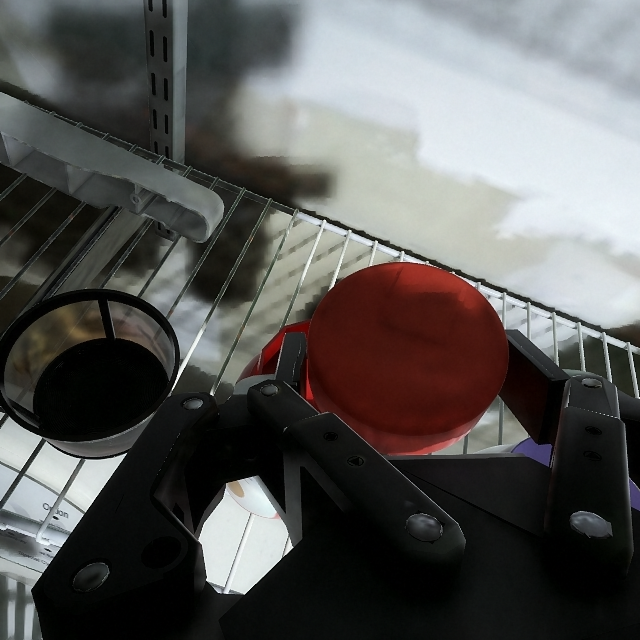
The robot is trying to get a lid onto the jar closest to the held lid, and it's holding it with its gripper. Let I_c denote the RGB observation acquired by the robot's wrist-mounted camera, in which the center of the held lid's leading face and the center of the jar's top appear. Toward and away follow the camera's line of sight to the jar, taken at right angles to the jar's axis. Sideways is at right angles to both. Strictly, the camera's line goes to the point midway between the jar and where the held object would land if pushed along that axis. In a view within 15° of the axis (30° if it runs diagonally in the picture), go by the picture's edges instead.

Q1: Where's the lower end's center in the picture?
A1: [398, 367]
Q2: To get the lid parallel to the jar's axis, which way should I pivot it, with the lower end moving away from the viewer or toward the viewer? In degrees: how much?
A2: Toward, 10.7°
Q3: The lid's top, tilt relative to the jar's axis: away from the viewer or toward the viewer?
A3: Toward
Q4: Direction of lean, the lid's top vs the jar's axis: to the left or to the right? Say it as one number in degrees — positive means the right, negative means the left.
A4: -12.2
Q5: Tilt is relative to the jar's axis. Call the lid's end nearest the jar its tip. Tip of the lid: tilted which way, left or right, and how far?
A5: 12.2° to the right
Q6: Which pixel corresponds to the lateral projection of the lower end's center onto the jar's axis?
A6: [349, 345]
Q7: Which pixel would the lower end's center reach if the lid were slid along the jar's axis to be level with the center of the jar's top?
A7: [372, 397]
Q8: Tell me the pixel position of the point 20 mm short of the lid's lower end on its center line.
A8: [405, 340]
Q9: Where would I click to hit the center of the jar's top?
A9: [328, 377]
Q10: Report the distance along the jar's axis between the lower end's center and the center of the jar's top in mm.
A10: 27.0 mm
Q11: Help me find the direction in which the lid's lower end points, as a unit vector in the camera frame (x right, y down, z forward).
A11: [0.03, 0.52, 0.85]
